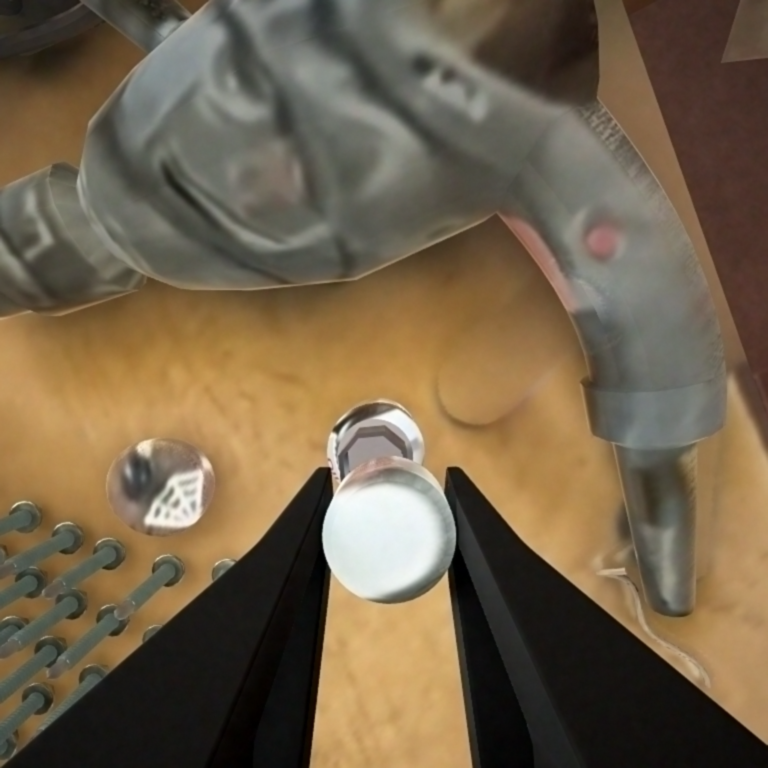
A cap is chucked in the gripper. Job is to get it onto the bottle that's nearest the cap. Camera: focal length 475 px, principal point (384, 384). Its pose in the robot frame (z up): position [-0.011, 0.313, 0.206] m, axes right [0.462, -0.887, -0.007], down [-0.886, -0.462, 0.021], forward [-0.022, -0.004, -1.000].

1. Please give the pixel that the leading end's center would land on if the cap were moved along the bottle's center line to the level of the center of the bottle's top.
(389, 485)
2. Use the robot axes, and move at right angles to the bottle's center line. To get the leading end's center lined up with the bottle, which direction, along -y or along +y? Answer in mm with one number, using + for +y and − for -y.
6.5
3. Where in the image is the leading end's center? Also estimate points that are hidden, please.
(389, 513)
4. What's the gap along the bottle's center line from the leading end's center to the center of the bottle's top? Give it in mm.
Unclear when looking along the axis: about 24 to 39 mm. A side view would settle it.
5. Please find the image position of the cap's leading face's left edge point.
(331, 513)
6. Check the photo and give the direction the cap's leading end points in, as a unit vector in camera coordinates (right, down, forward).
[0.02, 0.04, 1.00]
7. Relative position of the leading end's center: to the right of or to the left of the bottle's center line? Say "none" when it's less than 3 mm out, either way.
Right
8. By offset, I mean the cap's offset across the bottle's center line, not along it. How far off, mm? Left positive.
-4.6 mm
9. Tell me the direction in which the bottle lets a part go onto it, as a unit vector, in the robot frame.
[0.00, 0.00, -1.00]
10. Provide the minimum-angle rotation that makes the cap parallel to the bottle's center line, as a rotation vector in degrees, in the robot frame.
[2, -3, 0]
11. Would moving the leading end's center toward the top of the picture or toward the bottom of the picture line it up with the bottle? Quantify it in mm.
5.4 mm up
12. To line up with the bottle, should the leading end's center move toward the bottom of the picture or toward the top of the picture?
Up
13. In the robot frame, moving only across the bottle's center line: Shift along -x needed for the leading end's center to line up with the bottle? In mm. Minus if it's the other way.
-2.7
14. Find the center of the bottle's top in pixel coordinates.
(373, 466)
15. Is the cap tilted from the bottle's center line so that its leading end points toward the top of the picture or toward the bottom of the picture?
Down
